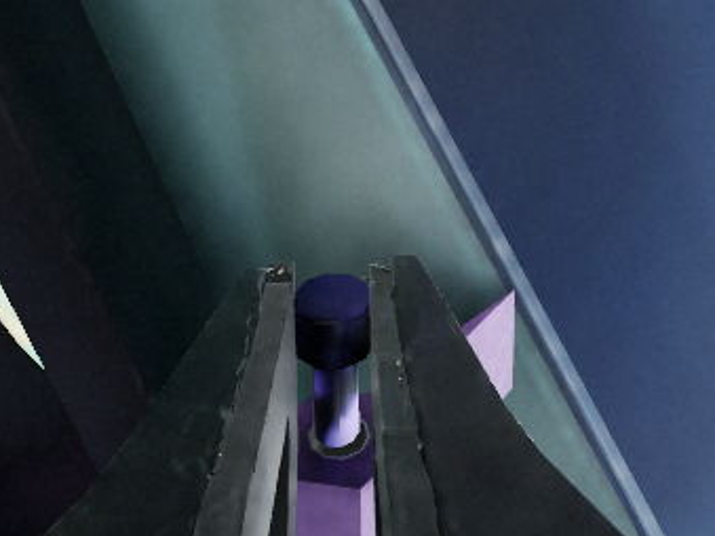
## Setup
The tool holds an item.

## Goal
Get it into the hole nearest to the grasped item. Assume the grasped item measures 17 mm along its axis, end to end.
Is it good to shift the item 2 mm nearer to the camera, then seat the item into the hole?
Not yet. That move goes the wrong way. Move the item 2 mm further from the camera. Then slide it straight in.
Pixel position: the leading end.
(336, 433)
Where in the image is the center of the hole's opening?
(338, 435)
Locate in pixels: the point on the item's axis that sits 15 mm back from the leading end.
(333, 311)
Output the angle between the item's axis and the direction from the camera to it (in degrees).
49°
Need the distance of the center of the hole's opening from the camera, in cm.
11.2 cm
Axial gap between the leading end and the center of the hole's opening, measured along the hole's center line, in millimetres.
2 mm
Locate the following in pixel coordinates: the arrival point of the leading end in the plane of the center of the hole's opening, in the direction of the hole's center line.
(336, 448)
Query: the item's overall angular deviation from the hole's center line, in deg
1°
